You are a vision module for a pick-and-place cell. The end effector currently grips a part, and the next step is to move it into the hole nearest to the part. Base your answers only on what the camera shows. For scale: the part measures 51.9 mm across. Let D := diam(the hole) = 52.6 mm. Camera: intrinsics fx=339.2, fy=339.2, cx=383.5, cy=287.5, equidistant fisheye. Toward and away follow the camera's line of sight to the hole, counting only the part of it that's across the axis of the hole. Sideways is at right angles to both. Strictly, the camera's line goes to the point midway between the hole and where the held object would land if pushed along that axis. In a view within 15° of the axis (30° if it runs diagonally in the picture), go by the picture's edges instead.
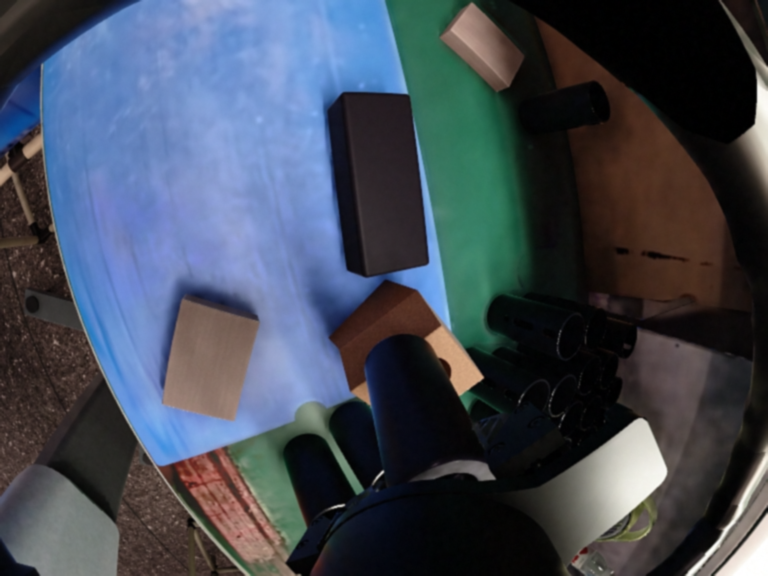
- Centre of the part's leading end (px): (400, 365)
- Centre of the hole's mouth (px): (421, 381)
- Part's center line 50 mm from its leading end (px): (416, 410)
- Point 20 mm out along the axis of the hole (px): (430, 400)
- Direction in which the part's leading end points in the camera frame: [-0.15, -0.35, 0.92]
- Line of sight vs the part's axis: 36°
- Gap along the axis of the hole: 0.5 cm
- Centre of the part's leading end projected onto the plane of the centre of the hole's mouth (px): (398, 360)
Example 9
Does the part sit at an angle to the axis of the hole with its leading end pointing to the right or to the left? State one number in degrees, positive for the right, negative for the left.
3
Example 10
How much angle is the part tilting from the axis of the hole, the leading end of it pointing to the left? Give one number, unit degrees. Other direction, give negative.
-3
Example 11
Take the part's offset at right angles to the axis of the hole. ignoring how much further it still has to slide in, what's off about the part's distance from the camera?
it's too close
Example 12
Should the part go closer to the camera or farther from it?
Farther
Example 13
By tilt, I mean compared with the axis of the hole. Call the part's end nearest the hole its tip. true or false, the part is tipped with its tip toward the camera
false
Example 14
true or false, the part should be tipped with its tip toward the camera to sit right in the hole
true
